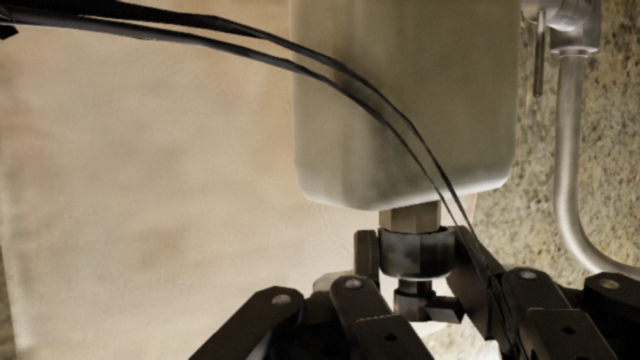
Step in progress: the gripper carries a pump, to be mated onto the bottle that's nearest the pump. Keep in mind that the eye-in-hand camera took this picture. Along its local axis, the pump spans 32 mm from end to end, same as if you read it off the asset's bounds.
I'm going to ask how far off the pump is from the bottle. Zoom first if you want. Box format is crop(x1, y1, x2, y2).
crop(330, 190, 500, 360)
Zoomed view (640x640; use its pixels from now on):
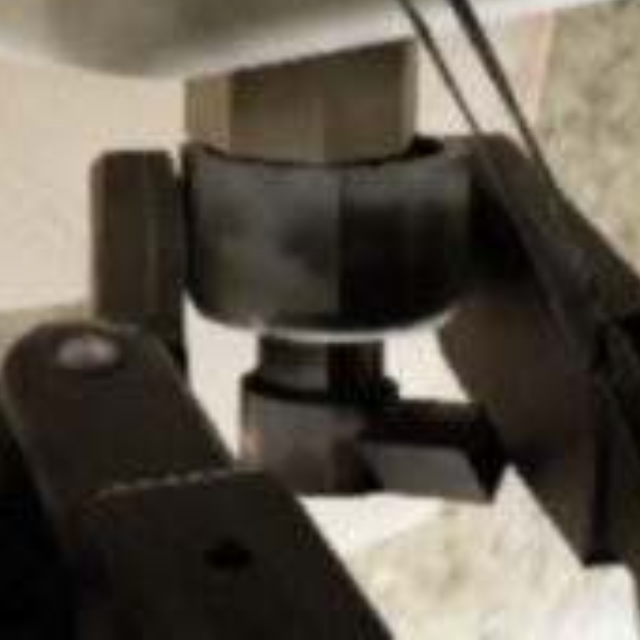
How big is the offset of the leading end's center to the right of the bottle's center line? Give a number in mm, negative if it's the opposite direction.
+1.9
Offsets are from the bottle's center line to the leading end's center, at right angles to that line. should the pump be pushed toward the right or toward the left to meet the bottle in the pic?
toward the left
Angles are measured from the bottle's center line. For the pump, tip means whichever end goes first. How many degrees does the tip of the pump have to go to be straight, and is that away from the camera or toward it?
5.1°, toward the camera
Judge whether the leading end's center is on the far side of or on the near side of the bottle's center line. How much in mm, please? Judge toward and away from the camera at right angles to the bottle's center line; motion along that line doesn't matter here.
5.5 mm to the far side
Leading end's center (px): x=322, y=140
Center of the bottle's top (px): x=300, y=132
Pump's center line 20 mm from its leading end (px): x=319, y=360
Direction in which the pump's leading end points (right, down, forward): [0.00, -1.00, -0.08]
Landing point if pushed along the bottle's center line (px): x=322, y=117
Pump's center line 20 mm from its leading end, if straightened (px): x=317, y=353
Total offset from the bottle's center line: 5.8 mm
